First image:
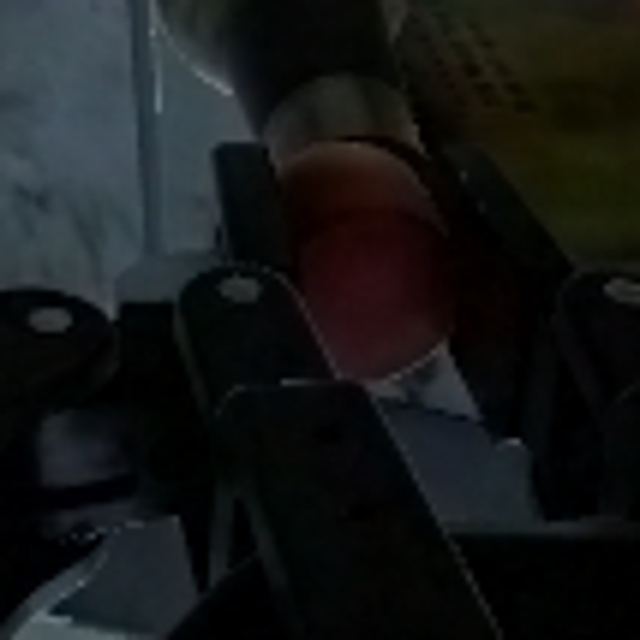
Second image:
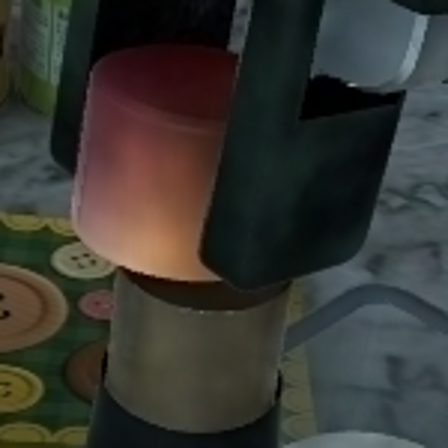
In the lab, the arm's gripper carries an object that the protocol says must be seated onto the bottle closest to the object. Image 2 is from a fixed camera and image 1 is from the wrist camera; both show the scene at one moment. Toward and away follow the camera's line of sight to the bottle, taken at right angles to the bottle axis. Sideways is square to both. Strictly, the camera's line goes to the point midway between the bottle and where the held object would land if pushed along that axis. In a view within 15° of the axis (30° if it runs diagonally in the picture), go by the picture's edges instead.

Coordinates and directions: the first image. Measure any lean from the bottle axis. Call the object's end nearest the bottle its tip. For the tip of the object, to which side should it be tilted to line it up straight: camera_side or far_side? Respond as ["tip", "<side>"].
["tip", "camera_side"]
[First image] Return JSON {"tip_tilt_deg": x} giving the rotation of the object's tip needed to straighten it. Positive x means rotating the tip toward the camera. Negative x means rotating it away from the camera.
{"tip_tilt_deg": 5.8}
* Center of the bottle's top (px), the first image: (360,203)
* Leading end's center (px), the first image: (335,226)
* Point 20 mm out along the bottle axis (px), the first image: (393,290)
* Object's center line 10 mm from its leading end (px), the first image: (347,263)
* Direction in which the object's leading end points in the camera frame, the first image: [0.01, -0.41, 0.91]
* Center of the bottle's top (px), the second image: (207,258)
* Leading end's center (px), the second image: (176,229)
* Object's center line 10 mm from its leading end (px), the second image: (189,153)
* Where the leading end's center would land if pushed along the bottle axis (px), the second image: (174,248)
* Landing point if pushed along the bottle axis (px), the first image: (332,215)
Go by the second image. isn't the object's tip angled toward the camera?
yes
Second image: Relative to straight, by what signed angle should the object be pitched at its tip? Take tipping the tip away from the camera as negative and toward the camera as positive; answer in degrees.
-5.4°
